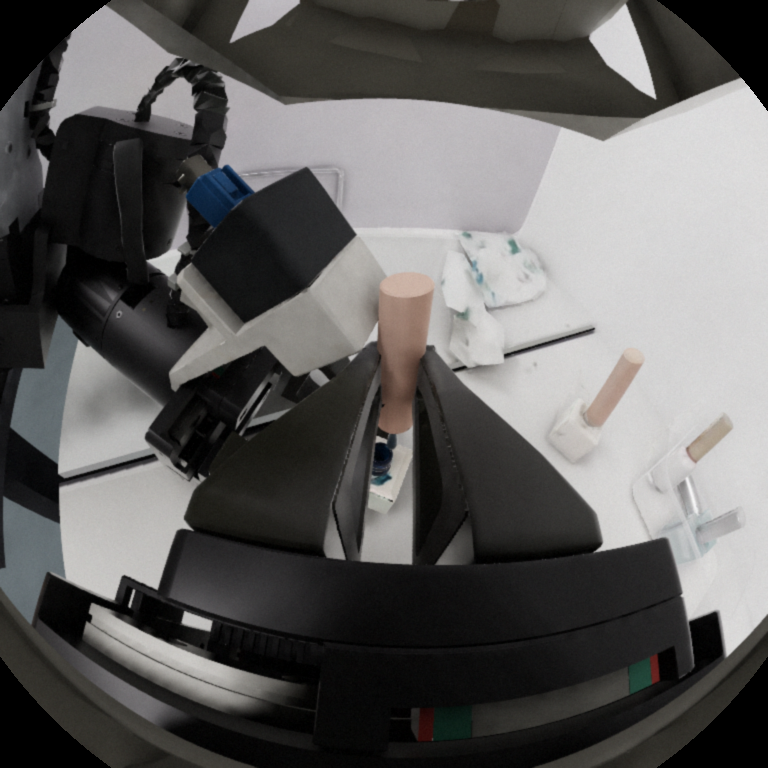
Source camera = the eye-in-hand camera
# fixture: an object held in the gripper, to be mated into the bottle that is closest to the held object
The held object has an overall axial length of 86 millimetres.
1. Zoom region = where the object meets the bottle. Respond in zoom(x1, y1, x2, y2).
zoom(330, 390, 430, 490)
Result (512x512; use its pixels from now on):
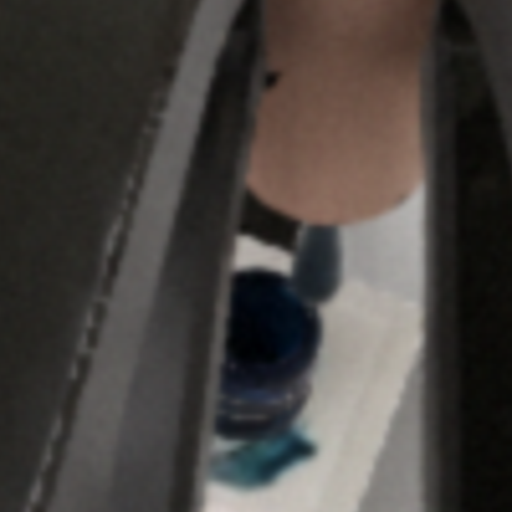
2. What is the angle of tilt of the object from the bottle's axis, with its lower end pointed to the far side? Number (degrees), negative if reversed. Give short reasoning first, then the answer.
If it were straight, the object would be seen about 26° from end-on
It's seen about 27° from end-on
Its top leans 27 - 26 = 1° to the far side, so its lower end points to the near side
So: -1
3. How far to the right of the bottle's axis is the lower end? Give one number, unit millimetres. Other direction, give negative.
3.5
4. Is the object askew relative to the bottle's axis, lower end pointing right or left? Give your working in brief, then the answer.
Lower end at (315, 289)
30 mm back along its center line: (335, 99)
If it were straight, that would be at (387, 118)
The difference has a component of 55.6 px left
At about 13.89 px/mm, that's 55.6 / 13.89 = 4.0 mm
Its top leans asin(4.0 / 30) = 8° that way, so its lower end points right
So: Right
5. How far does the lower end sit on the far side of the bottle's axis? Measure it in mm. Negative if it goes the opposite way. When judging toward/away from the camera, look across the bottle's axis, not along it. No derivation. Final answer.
4.1
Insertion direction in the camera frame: [-0.15, 0.57, 0.80]
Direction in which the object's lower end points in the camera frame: [-0.03, 0.62, 0.79]
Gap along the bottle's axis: 1.6 mm
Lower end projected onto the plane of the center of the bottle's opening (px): (312, 297)
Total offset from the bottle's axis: 5.4 mm
